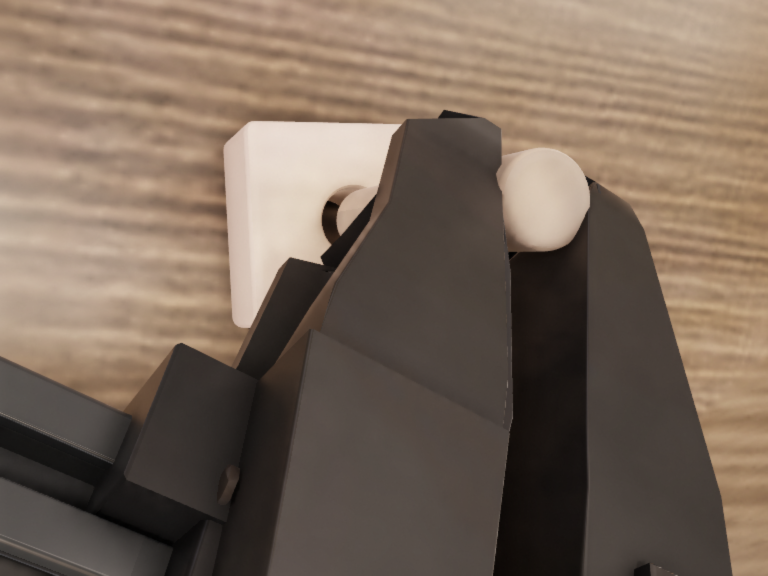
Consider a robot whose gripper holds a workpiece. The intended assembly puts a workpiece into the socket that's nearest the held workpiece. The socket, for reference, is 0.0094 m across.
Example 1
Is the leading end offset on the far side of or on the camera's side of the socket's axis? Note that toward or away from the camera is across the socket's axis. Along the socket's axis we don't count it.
far side
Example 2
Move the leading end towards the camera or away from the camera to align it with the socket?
towards
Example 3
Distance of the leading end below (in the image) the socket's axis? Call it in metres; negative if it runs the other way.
0.0005
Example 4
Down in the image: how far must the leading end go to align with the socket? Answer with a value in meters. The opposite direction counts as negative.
-0.0005
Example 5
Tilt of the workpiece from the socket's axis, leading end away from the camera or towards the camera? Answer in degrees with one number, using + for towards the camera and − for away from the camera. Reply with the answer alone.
-3.4
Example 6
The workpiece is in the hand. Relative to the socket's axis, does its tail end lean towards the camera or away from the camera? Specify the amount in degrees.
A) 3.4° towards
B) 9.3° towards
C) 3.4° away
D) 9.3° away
A
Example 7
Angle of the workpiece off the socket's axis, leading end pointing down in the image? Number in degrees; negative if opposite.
-2.1
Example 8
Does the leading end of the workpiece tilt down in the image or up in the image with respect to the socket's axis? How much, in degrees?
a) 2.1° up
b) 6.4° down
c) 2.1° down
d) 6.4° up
a
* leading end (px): (367, 221)
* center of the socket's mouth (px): (356, 220)
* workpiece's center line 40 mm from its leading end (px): (496, 199)
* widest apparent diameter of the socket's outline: 71 px
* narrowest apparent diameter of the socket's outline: 66 px
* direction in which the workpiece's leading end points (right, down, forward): [-0.33, -0.02, 0.94]
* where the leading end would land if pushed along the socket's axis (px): (361, 222)
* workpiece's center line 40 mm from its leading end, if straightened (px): (513, 177)
